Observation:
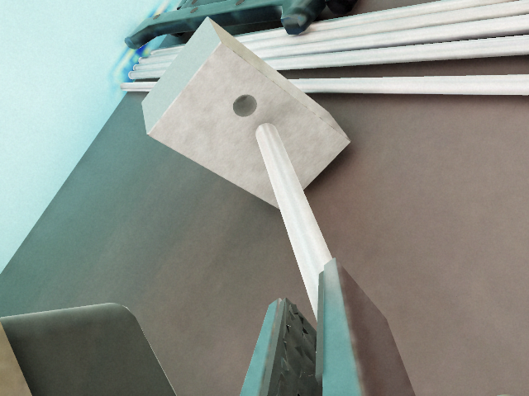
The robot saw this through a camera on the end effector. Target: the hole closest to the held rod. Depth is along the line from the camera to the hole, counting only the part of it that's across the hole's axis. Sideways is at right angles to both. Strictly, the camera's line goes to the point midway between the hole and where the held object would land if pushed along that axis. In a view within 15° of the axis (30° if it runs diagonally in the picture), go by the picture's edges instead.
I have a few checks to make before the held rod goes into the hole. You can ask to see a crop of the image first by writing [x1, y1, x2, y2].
[200, 50, 340, 190]
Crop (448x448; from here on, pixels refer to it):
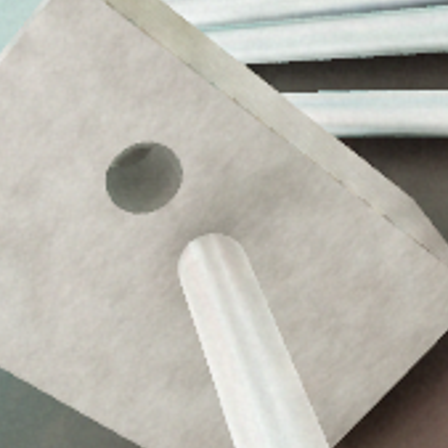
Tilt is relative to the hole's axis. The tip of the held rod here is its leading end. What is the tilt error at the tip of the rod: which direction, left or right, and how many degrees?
Right, 3°
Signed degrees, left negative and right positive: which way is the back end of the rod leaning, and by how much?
-3°
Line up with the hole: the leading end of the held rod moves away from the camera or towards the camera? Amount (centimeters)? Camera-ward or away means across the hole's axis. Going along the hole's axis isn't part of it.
Towards, 1.38 cm
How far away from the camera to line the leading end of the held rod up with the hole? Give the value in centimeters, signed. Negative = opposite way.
-1.38
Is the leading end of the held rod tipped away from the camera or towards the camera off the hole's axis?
Away
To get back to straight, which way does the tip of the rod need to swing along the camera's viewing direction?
Toward the camera
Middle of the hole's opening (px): (144, 178)
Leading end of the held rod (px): (212, 265)
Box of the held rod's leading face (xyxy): [178, 233, 246, 297]
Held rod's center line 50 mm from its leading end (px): (266, 408)
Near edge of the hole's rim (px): (127, 146)
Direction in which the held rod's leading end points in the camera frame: [-0.15, -0.51, 0.85]
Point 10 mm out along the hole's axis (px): (158, 207)
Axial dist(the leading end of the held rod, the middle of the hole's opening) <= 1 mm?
No
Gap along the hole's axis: 1.14 cm
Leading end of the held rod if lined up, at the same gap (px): (160, 211)
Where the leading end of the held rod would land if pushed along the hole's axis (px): (194, 232)
